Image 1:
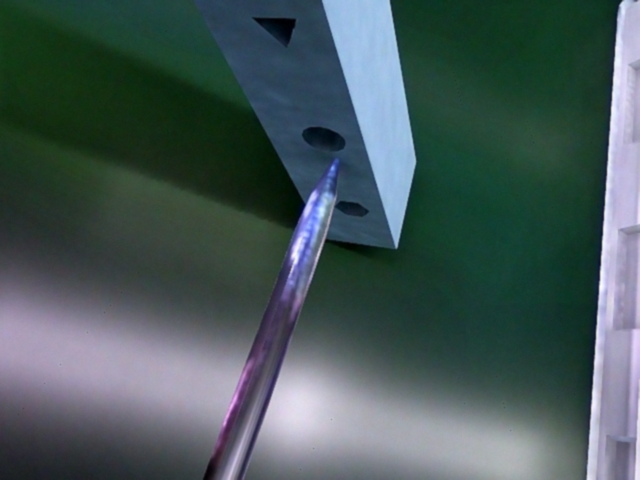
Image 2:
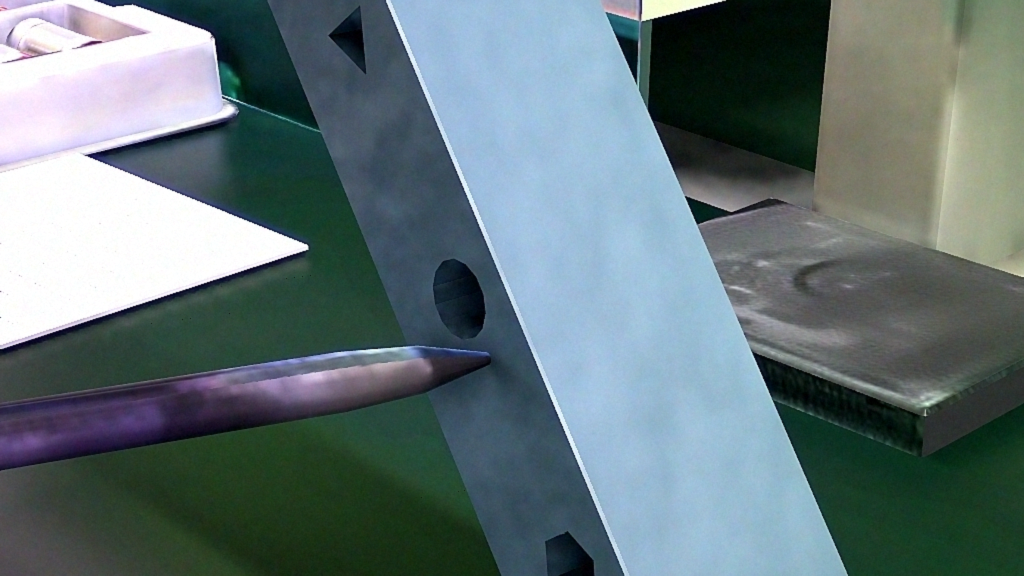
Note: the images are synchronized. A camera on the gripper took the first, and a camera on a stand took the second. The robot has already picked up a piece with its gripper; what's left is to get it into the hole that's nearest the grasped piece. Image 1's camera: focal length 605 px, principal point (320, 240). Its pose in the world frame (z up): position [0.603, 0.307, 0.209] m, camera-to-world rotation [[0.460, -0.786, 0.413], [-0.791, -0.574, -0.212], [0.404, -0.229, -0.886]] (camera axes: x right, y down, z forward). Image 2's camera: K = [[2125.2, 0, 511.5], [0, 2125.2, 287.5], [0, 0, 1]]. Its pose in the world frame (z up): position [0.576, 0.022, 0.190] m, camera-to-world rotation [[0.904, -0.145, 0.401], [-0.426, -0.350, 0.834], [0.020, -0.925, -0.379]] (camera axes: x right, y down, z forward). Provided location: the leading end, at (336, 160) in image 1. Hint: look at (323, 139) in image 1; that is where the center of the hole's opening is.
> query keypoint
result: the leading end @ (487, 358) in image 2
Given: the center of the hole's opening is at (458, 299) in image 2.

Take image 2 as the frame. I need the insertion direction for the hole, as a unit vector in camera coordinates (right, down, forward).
[0.77, -0.23, 0.60]
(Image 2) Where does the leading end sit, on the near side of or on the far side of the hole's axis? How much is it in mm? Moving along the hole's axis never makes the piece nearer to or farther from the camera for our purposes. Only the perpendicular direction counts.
Near side, 3.1 mm
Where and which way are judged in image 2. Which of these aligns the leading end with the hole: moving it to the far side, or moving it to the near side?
Far side
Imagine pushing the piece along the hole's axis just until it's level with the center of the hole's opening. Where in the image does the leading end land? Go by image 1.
(336, 158)
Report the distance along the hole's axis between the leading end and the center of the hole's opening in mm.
0.5 mm
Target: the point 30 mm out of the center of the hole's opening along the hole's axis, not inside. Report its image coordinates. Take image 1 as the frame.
(295, 238)
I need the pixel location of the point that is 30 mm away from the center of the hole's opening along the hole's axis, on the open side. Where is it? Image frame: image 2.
(290, 349)
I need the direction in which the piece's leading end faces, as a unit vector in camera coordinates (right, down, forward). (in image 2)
[0.82, -0.11, 0.56]
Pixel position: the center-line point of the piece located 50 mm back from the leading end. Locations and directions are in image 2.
(176, 408)
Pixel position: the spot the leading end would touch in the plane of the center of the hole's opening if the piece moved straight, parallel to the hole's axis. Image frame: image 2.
(489, 358)
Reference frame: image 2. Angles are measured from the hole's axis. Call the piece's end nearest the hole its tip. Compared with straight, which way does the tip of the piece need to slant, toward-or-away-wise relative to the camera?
Away from the camera
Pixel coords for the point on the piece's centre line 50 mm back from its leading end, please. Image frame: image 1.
(280, 316)
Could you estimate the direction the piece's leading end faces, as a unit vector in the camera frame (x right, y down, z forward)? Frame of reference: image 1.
[0.29, -0.84, 0.45]
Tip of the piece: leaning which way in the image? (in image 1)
Right
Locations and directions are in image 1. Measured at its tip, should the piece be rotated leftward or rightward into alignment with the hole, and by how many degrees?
Leftward, 4°
